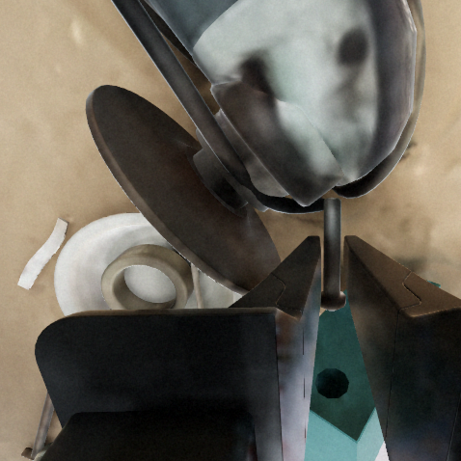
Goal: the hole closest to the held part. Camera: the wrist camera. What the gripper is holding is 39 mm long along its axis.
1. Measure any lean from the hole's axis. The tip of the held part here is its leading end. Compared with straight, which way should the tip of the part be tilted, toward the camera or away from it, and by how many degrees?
Away from the camera, 12.2°
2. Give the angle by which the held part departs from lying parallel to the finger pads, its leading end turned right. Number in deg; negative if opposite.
-0.6
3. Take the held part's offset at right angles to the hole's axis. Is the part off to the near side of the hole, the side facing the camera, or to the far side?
far
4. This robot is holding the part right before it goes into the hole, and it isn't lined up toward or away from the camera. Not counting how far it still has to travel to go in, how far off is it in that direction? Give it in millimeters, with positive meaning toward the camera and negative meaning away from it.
-3.8 mm
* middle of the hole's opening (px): [331, 382]
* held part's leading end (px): [331, 306]
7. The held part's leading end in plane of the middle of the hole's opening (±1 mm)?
no
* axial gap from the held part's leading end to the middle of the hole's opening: 32.1 mm
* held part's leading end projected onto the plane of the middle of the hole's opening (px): [331, 373]
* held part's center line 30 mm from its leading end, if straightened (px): [332, 230]
